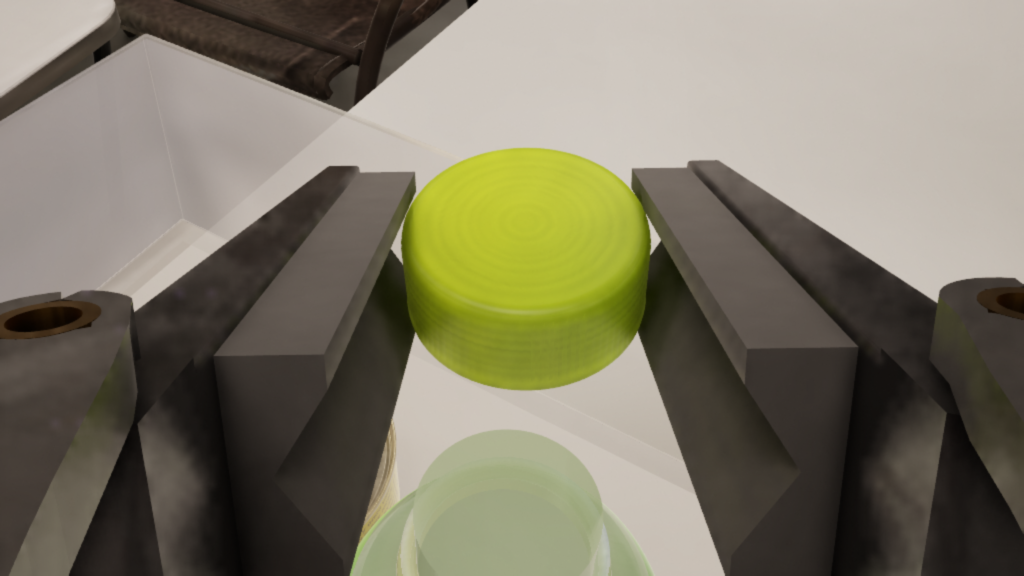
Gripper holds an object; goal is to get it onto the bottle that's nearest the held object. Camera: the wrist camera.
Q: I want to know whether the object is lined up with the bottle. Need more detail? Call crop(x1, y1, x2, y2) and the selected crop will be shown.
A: crop(310, 76, 810, 576)
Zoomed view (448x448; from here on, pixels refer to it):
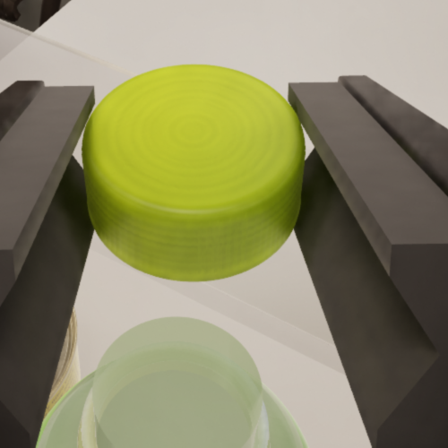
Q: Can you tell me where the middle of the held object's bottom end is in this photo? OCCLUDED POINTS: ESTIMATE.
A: [193, 195]
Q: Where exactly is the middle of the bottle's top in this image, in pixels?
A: [177, 389]
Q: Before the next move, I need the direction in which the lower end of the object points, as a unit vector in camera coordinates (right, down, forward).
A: [0.02, 0.67, 0.74]
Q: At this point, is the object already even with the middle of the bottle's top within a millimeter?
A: no
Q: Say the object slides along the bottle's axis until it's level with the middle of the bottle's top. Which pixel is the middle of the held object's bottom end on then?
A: [186, 287]
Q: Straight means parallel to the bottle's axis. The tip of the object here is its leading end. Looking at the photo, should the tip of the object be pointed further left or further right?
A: It should be pointed further left.
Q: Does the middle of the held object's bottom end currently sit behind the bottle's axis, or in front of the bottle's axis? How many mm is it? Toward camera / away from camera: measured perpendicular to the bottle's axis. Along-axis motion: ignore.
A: behind, 18.5 mm
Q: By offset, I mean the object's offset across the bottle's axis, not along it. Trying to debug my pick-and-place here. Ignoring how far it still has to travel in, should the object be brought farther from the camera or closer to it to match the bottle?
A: Closer
